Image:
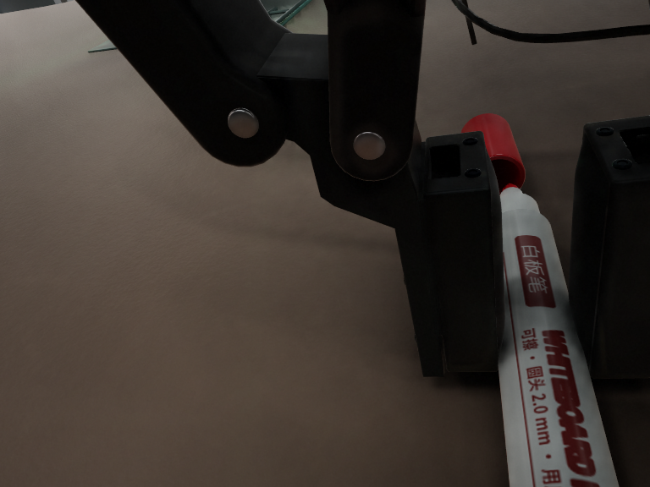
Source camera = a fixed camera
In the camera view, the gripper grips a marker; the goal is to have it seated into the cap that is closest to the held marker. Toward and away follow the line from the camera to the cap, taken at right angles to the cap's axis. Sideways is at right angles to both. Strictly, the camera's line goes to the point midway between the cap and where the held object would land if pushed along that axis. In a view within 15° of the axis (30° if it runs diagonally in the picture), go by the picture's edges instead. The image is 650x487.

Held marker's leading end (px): (509, 185)
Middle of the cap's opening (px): (496, 179)
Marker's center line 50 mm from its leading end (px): (529, 301)
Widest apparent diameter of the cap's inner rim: 48 px
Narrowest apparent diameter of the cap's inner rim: 38 px
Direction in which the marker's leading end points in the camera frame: [0.18, -0.61, 0.77]
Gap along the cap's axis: 1.7 mm
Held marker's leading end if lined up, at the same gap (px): (497, 182)
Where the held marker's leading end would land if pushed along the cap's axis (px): (508, 182)
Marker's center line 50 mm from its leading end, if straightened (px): (544, 302)
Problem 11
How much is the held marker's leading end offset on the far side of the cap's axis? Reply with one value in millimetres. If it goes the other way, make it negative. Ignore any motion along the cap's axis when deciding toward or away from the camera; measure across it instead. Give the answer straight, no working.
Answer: 2.4
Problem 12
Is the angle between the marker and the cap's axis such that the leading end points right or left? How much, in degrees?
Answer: Right, 3°
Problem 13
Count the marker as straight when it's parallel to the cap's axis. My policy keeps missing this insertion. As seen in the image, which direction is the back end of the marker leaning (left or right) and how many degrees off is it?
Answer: Left, 3 degrees
